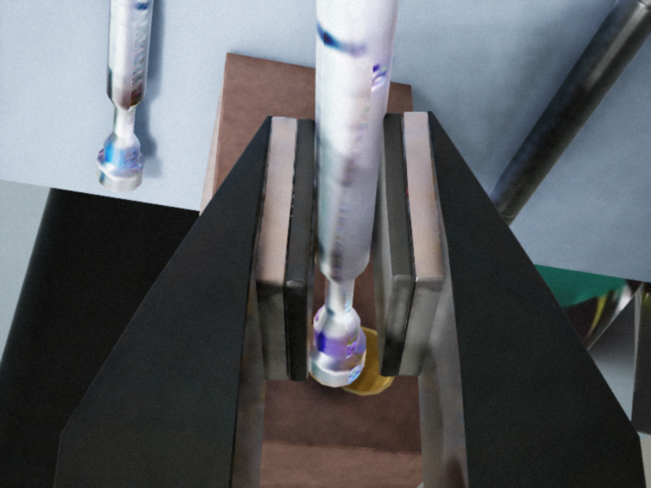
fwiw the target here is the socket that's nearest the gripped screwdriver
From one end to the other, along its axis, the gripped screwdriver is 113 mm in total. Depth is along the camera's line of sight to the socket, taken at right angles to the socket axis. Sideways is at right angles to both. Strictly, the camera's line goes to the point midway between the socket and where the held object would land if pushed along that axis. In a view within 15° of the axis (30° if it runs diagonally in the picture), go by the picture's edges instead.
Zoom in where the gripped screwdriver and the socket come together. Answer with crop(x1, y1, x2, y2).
crop(210, 220, 440, 450)
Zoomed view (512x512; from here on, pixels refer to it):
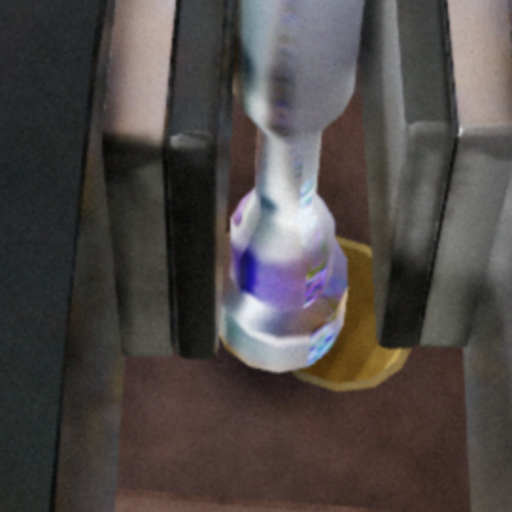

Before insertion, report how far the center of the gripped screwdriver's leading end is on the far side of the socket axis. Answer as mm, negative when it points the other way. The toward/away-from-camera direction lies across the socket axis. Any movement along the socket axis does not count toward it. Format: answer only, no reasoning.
-5.2

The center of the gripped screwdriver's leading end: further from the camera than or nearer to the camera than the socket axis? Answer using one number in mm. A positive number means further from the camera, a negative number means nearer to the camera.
-5.2

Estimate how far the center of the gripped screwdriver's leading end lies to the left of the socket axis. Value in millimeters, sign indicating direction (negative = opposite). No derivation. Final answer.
3.9

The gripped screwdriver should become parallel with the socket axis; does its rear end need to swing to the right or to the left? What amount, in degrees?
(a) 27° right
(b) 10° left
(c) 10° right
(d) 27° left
c

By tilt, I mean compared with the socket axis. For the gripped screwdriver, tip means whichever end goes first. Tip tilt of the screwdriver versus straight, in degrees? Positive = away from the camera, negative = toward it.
+8°

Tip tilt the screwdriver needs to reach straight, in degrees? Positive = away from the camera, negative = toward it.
-8°

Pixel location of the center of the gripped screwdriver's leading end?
[278, 310]

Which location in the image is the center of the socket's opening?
[334, 310]

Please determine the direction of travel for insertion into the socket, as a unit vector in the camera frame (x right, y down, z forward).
[-0.23, 0.56, 0.79]

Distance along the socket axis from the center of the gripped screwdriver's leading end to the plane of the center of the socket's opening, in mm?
4.2 mm

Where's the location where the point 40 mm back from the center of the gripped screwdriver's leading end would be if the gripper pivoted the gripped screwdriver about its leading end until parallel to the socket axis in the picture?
[437, 20]

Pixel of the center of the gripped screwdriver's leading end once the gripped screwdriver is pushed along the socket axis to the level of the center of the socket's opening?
[265, 333]
